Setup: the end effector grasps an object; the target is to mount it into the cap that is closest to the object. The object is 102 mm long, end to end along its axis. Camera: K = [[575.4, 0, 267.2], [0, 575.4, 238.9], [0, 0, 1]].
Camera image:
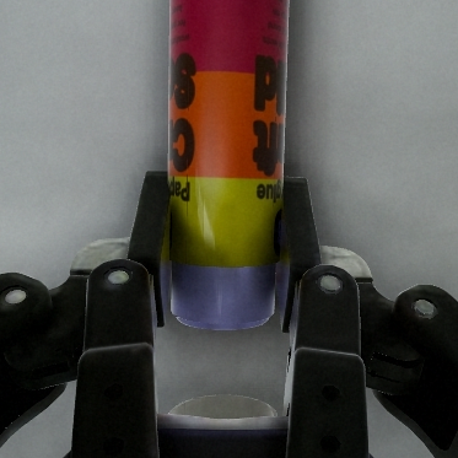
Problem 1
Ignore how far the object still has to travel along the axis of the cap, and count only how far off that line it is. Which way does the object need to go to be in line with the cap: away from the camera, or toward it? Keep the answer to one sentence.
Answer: It needs to go toward the camera.
